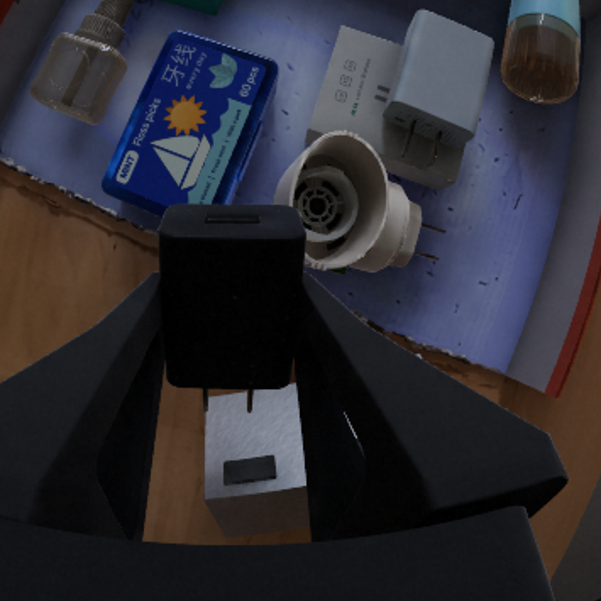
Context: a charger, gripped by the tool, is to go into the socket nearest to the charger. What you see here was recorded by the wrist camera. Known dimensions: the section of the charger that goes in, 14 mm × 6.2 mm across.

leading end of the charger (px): [227, 406]
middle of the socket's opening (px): [249, 470]
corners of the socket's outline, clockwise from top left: [223, 461], [274, 454], [277, 478], [223, 485]
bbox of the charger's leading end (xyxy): [202, 398, 251, 413]
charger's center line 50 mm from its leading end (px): [231, 255]
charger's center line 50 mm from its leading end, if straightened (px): [183, 271]
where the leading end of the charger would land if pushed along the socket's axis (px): [248, 466]

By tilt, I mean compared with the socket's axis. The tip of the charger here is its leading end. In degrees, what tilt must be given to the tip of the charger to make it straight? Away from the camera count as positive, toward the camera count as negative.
+3.2°

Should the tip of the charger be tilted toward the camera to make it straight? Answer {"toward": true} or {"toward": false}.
{"toward": false}

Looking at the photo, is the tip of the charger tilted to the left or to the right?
To the left.

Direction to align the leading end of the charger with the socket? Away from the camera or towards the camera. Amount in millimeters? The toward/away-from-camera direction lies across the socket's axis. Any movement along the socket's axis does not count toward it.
towards, 1.7 mm

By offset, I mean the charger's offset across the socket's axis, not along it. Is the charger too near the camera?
No

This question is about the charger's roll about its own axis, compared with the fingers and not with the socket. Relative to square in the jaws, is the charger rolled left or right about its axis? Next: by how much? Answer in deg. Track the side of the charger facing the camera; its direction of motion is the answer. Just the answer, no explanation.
left, 0.7°
